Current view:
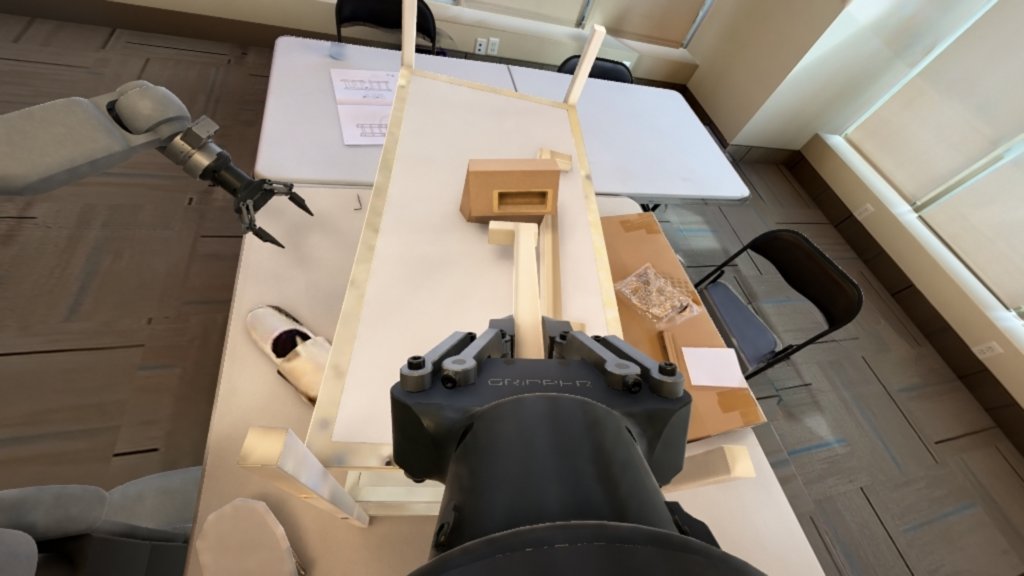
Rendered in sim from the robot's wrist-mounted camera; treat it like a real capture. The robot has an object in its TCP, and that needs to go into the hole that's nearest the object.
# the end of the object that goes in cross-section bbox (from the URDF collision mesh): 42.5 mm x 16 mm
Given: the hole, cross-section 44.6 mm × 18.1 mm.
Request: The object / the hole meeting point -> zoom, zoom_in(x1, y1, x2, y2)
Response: zoom_in(390, 130, 610, 350)
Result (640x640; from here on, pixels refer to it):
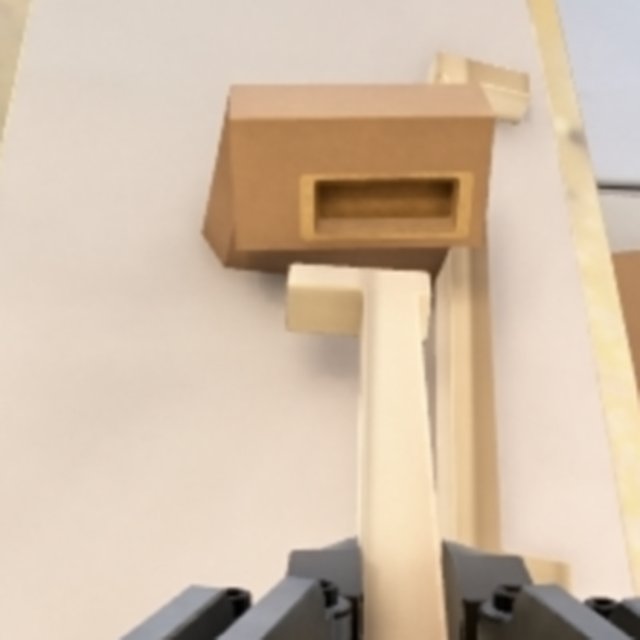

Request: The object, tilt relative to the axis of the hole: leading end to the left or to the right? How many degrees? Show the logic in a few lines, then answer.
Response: Leading end at [358, 290]
50 mm back along its center line: [356, 366]
If it were straight, that would be at [371, 377]
The difference has a component of 12.7 px to the left
At about 3.68 px/mm, that's 12.7 / 3.68 = 3.5 mm
Its rear end leans asin(3.5 / 50) = 4° that way, so its leading end points to the right
Final answer: right, 4 degrees

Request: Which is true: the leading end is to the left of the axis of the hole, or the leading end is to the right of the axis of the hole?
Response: left

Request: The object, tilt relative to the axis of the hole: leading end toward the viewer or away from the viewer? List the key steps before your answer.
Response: Leading end at [358, 290]
50 mm back along its center line: [356, 366]
If it were straight, that would be at [371, 377]
The difference has a component of 12.3 px toward the viewer
At about 3.12 px/mm, that's 12.3 / 3.12 = 3.9 mm
Its rear end leans asin(3.9 / 50) = 4° that way, so its leading end points away from the viewer
Final answer: away

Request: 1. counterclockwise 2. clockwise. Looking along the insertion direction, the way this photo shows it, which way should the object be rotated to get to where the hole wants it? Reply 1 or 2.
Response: 1

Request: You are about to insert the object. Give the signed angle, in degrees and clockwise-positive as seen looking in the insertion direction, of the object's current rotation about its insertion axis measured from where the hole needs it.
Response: +3°

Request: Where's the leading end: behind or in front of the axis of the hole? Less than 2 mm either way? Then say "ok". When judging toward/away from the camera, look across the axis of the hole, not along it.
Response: behind

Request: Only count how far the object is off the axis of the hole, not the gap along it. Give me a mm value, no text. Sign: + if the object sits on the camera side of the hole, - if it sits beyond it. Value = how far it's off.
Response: -18.9

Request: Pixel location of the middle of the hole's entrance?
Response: [386, 206]

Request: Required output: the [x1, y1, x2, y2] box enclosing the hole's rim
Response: [313, 177, 460, 235]

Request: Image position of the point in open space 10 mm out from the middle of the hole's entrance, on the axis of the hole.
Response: [389, 220]

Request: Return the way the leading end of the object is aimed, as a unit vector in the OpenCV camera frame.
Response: [0.01, -0.54, 0.84]

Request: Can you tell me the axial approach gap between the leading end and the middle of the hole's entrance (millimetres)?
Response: 14.7 mm

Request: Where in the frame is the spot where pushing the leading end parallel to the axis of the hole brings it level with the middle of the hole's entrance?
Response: [354, 269]
